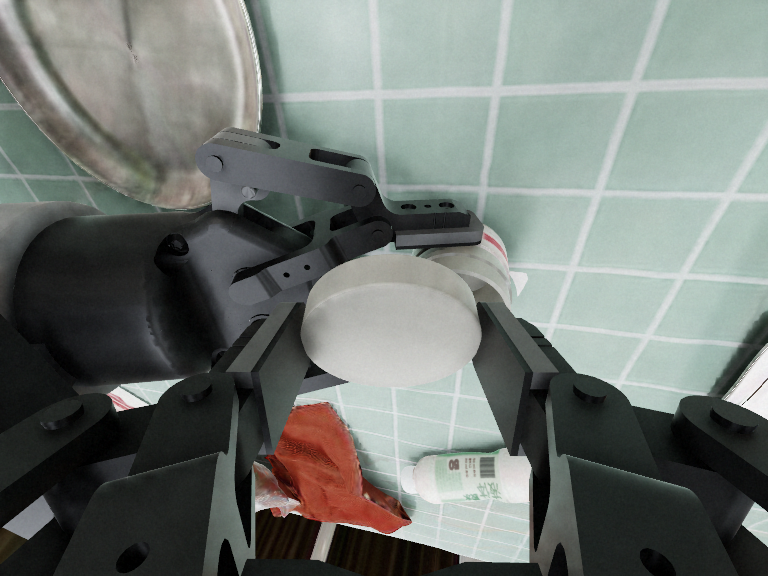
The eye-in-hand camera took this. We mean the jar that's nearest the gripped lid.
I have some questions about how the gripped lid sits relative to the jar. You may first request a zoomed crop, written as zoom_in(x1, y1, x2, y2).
zoom_in(160, 40, 520, 400)
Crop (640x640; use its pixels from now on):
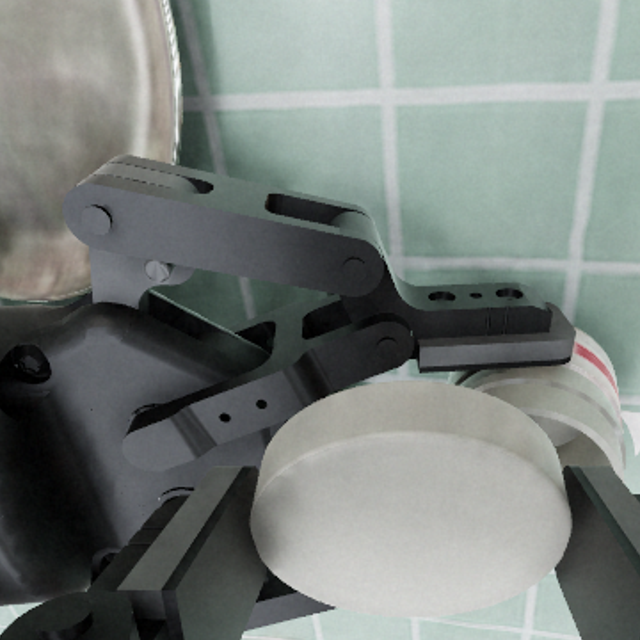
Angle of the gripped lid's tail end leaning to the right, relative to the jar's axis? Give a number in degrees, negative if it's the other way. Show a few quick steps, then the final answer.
Leading end at (410, 491)
10 mm back along its center line: (410, 538)
If it were straight, that would be at (397, 530)
The difference has a component of 12.6 px to the right
At about 5.95 px/mm, that's 12.6 / 5.95 = 2.1 mm
Its tail end leans asin(2.1 / 10) = 12° that way, so its leading end points to the left
=> 12
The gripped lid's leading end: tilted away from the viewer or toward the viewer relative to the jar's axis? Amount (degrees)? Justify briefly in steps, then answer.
If it were straight, the gripped lid would be seen about 43° from end-on
It's seen about 52° from end-on
Its tail end leans 52 - 43 = 9° away from the viewer, so its leading end points toward the viewer
=> 9° toward
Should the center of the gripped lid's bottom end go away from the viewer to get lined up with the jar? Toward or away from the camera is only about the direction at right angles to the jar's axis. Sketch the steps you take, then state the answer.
Leading end at (410, 491), jar at (521, 488)
Gap along the axis ≈ 30.5 mm
Pushed straight on, it lands at (438, 400)
Its miss has a component of 71.4 px toward the viewer
Scale that way ≈ 3.47 px/mm
Offset = 71.4 / 3.47 = 20.6 mm
=> Yes
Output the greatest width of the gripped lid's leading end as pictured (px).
299
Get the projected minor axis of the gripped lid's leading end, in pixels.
190
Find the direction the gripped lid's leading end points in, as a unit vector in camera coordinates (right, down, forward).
[0.01, -0.73, 0.69]
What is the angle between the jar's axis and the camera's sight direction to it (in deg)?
41
